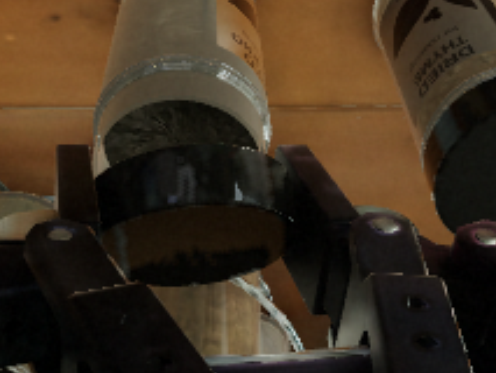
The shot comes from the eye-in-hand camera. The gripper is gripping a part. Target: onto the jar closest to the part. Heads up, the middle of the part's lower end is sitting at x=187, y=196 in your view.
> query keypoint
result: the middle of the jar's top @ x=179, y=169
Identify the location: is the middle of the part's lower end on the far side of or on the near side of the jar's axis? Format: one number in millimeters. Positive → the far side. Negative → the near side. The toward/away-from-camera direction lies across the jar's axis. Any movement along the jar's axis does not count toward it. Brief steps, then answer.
Leading end at x=187, y=196, jar at x=179, y=169
Gap along the axis ≈ 12.4 mm
Pushed straight on, it lands at x=189, y=160
Its miss has a component of 9.0 px to the near side
Scale that way ≈ 3.5 px/mm
Offset = 9.0 / 3.5 = 2.6 mm
Final answer: -2.6

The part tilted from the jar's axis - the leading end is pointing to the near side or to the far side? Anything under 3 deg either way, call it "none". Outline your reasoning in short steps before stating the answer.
Leading end at x=187, y=196
10 mm back along its center line: x=191, y=239
If it were straight, that would be at x=186, y=227
The difference has a component of 14.0 px to the far side
At about 3.58 px/mm, that's 14.0 / 3.58 = 3.9 mm
Its rear end leans asin(3.9 / 10) = 23° that way, so its leading end points to the near side
Final answer: near side

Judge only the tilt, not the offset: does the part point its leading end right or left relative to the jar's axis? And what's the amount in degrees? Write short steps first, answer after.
Leading end at x=187, y=196
10 mm back along its center line: x=191, y=239
If it were straight, that would be at x=186, y=227
The difference has a component of 6.5 px right
At about 4.89 px/mm, that's 6.5 / 4.89 = 1.3 mm
Its rear end leans asin(1.3 / 10) = 7° that way, so its leading end points left
Final answer: left, 7 deg
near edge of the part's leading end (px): x=197, y=142
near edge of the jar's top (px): x=182, y=94
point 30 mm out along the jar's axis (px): x=172, y=262
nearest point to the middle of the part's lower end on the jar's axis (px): x=176, y=204
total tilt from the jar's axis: 24 deg
